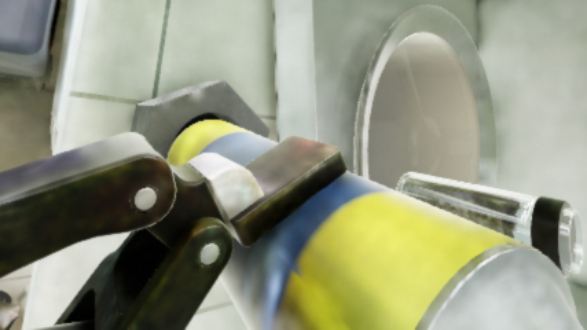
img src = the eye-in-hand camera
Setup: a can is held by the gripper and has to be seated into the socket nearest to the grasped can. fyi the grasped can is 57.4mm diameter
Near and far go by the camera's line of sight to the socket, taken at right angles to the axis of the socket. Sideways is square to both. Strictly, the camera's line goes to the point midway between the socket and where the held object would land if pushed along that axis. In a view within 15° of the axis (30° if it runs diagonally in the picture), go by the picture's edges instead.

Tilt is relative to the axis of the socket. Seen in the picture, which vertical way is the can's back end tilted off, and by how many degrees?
Down, 8°
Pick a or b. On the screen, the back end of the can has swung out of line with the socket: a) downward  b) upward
a
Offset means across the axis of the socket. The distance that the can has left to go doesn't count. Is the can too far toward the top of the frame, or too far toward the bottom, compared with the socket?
Too far toward the bottom
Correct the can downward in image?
No
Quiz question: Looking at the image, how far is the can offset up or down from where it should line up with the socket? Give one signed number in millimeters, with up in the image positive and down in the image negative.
-3.1 mm
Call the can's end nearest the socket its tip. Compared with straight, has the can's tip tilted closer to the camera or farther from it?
Farther from the camera.
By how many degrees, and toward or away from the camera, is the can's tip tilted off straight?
7 degrees, away from the camera.
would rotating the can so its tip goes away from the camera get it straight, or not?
no
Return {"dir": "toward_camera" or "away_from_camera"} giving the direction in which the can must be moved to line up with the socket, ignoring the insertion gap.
{"dir": "away_from_camera"}
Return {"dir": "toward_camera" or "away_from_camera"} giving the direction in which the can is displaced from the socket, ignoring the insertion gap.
{"dir": "toward_camera"}
